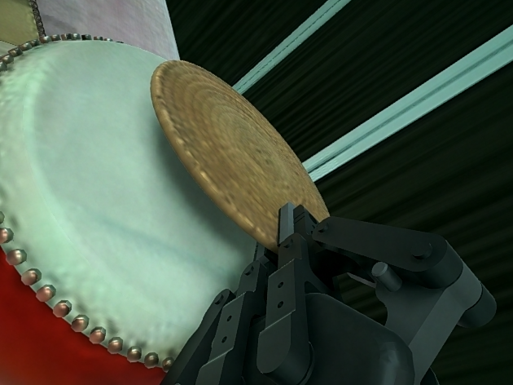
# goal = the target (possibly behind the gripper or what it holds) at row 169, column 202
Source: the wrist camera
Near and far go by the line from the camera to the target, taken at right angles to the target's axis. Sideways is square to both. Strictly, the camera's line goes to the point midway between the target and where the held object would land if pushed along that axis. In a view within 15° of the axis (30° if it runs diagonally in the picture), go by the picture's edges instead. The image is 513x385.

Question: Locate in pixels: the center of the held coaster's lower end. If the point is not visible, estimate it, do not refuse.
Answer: (252, 158)
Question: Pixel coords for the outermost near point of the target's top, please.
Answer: (82, 251)
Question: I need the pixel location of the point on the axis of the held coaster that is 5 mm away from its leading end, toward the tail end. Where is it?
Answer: (258, 153)
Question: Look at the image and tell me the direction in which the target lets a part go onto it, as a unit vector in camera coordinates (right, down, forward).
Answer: [-0.74, 0.49, 0.47]
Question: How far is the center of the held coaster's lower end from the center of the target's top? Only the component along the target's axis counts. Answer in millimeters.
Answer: 22.0 mm
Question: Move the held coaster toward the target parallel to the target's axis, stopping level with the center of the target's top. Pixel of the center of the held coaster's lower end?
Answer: (228, 175)
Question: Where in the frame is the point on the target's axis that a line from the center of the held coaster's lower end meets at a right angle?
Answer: (227, 149)
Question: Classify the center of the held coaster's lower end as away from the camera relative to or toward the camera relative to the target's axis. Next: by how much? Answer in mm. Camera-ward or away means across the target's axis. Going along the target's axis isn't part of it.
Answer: 20.8 mm away
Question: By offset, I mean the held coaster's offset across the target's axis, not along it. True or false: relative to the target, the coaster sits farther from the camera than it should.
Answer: True
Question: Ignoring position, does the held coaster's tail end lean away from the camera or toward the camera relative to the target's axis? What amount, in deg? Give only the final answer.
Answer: 7° away
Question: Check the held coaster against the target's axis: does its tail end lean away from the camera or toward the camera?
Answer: Away
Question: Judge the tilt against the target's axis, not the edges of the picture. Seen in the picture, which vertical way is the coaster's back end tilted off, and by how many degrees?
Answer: Up, 4°
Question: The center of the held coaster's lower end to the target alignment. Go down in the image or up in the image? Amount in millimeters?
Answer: 13.4 mm up
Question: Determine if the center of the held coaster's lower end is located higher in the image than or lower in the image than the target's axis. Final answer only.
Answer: Lower
